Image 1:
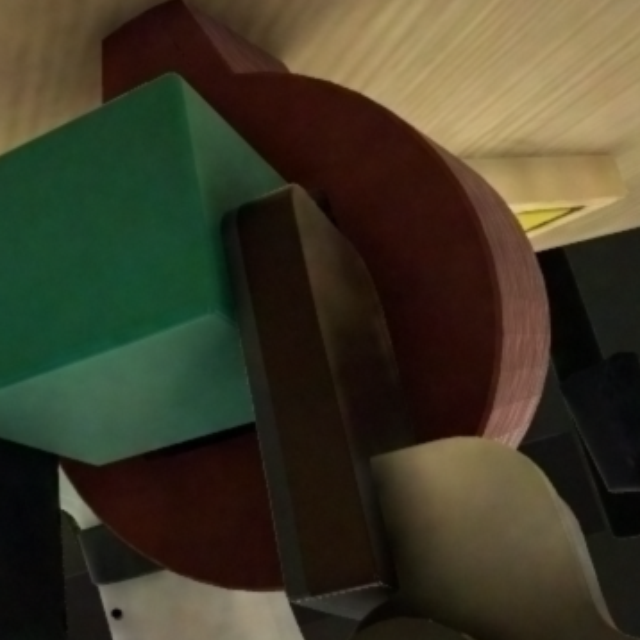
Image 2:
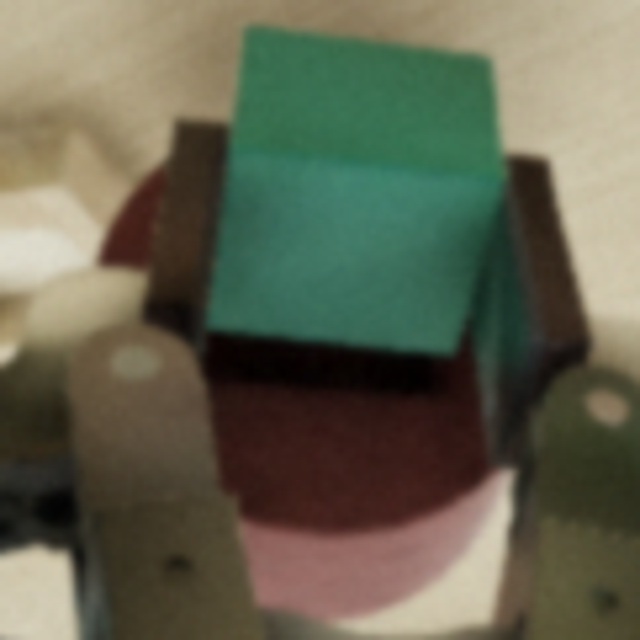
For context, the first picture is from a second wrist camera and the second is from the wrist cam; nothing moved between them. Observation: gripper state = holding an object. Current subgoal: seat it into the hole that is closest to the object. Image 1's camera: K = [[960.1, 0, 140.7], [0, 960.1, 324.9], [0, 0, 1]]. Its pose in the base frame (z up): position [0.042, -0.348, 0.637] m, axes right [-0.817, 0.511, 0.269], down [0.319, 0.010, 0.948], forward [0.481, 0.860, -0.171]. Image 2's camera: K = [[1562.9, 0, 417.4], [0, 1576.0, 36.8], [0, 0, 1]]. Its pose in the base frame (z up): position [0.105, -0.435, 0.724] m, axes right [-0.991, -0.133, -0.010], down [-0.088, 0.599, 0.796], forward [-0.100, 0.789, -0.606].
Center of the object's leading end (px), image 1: [200, 337]
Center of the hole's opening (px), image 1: [230, 331]
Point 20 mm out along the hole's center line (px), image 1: [152, 330]
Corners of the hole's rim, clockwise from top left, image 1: [95, 280], [323, 183], [390, 391], [145, 464]
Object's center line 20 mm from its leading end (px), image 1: [109, 285]
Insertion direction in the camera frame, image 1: [0.51, 0.01, 0.86]
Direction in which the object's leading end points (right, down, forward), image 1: [0.52, 0.28, 0.80]
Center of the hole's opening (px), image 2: [328, 301]
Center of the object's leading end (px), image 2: [332, 276]
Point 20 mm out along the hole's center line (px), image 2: [342, 229]
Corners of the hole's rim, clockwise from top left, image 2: [213, 210], [451, 229], [451, 397], [194, 379]
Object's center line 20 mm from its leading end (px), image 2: [355, 168]
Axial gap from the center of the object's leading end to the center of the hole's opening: 8.6 mm
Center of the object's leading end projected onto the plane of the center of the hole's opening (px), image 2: [327, 306]
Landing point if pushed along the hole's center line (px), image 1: [230, 337]
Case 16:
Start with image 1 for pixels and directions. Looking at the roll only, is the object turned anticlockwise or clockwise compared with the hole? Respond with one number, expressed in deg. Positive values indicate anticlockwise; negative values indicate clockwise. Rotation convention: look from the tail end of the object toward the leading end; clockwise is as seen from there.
0
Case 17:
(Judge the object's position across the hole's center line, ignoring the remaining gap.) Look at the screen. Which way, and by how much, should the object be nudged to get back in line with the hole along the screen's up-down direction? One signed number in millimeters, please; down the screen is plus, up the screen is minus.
-0.8 mm
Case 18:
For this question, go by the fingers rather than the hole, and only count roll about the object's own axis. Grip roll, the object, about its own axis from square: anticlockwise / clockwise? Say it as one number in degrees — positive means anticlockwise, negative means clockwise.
-1
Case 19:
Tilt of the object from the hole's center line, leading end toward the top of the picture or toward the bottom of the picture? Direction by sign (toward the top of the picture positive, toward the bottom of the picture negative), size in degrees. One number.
-16
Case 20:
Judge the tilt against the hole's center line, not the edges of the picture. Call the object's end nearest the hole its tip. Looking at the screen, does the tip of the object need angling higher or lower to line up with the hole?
Higher
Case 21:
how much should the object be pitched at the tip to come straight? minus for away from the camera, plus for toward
-2°
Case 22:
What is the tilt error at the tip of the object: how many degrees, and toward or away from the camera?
2° toward the camera
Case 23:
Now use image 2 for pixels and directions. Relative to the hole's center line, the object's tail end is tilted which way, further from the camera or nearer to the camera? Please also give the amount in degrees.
Further, 16°
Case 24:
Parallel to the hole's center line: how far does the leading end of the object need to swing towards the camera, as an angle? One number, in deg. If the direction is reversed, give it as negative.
-16
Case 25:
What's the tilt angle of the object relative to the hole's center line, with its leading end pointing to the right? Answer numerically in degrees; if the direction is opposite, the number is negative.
-1
